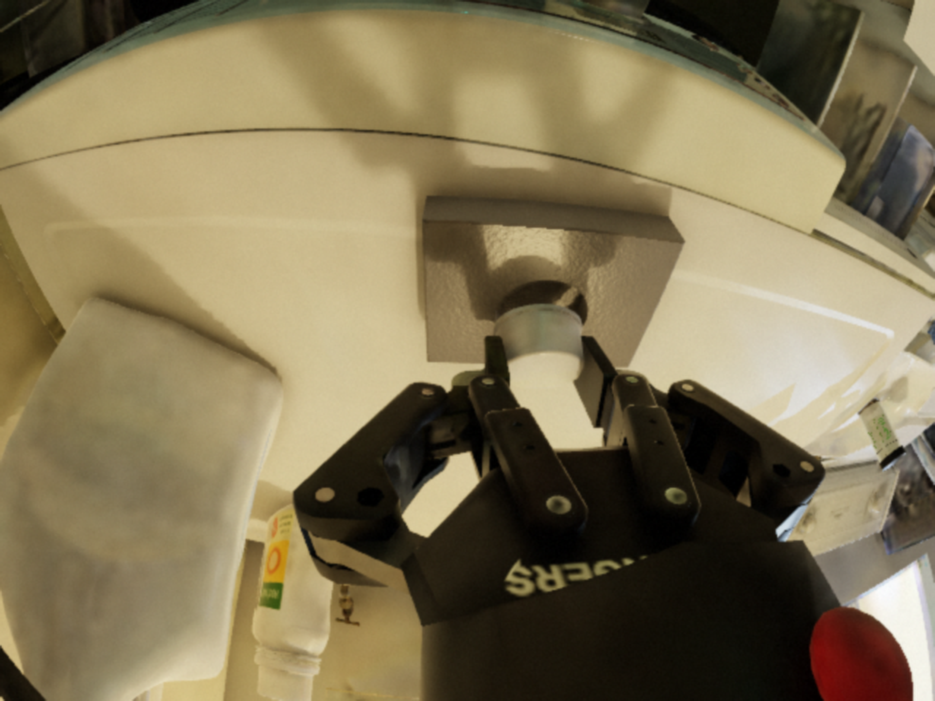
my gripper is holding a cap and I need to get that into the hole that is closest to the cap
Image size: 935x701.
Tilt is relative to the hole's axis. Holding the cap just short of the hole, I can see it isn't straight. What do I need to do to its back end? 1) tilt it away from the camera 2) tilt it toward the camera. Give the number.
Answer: 2
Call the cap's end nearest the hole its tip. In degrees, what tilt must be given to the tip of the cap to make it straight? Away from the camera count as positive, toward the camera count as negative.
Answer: +12.7°
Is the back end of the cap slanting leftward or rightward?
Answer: It slants leftward.
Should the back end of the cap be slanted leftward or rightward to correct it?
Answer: It should be slanted rightward.
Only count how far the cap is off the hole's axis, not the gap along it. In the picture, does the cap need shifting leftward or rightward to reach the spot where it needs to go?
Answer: It needs shifting rightward.
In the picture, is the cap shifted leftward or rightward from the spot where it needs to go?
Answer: It's shifted leftward.
